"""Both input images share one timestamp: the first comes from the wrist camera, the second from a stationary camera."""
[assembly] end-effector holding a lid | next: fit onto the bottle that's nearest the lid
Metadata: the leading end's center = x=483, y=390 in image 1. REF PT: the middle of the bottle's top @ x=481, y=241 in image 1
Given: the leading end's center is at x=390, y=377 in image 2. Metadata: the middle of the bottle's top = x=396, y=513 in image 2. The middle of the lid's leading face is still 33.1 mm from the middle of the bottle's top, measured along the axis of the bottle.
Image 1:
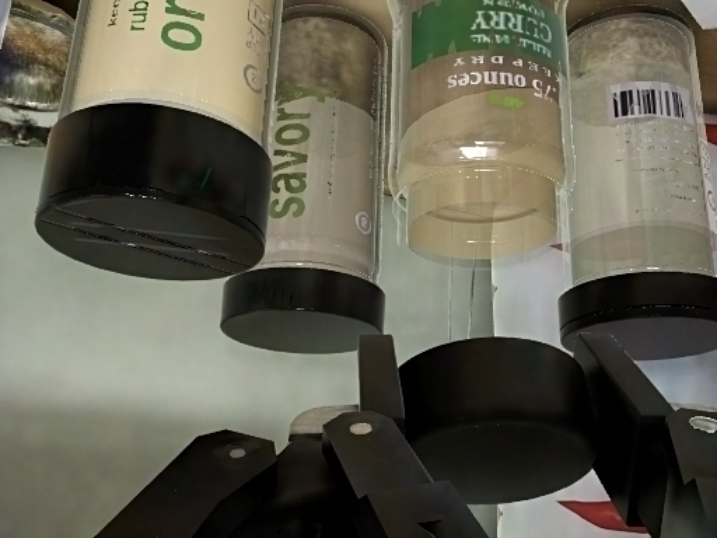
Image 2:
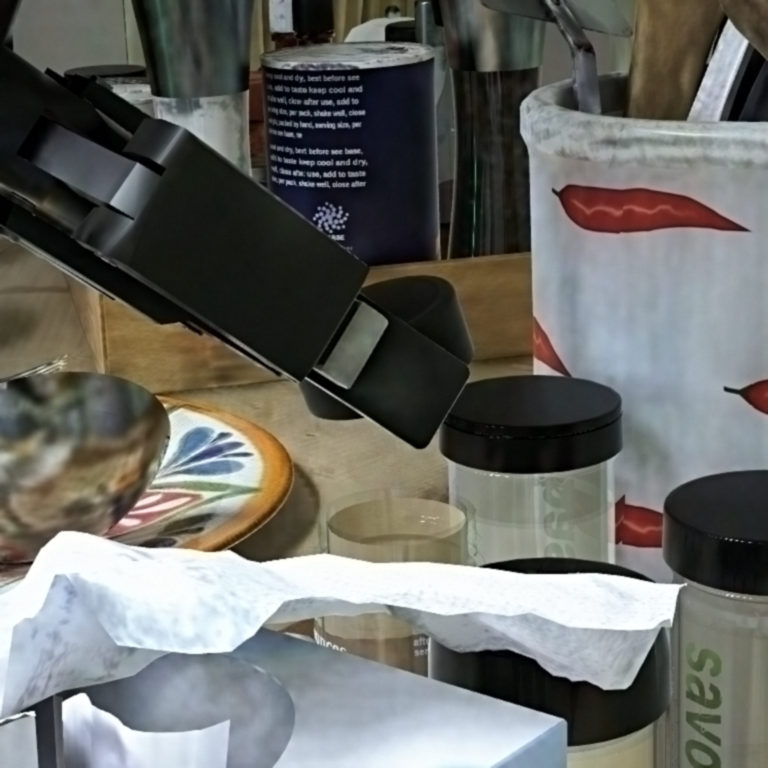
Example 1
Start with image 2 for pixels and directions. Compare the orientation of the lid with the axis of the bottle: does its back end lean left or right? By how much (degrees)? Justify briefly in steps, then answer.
Leading end at x=390, y=377
10 mm back along its center line: x=376, y=339
If it were straight, that would be at x=389, y=335
The difference has a component of 12.9 px left
At about 4.38 px/mm, that's 12.9 / 4.38 = 2.9 mm
Its back end leans asin(2.9 / 10) = 17° that way, so its leading end points right
So: 17 degrees left
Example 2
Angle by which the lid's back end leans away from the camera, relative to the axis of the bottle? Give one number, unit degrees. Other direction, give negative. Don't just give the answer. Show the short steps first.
If it were straight, the lid would be seen about 74° from end-on
It's seen about 69° from end-on
Its back end leans 74 - 69 = 5° closer to the camera, so its leading end points farther from the camera
So: -5
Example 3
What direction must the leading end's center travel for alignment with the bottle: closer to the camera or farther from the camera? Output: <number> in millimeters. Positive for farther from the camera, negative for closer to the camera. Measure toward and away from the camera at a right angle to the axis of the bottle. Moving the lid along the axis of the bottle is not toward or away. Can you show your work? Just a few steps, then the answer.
Image 2: leading end at x=390, y=377, bottle at x=396, y=513
Image 1: leading end at x=483, y=390, bottle at x=481, y=241
Let g be the gap along the axis, d the offset away from image 2's camera, and s the offset to the right in image 2
s ≈ -0.1 mm
In image 2 it looks 31.1 mm out along the axis: 0.94 g + 0.34 d = 31.1
In image 1 it looks 0.0 mm across the axis (right is positive): 0.83 d - 0.55 s = 0.0
Solving: g = 33.1 mm, d = -0.1 mm
So: 0.1
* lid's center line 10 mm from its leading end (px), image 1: x=488, y=434
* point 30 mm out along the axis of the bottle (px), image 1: x=483, y=375
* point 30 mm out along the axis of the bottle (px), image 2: x=391, y=390
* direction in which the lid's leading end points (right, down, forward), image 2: [0.33, 0.87, 0.36]
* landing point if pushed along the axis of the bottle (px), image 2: x=396, y=513
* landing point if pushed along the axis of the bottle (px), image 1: x=481, y=241
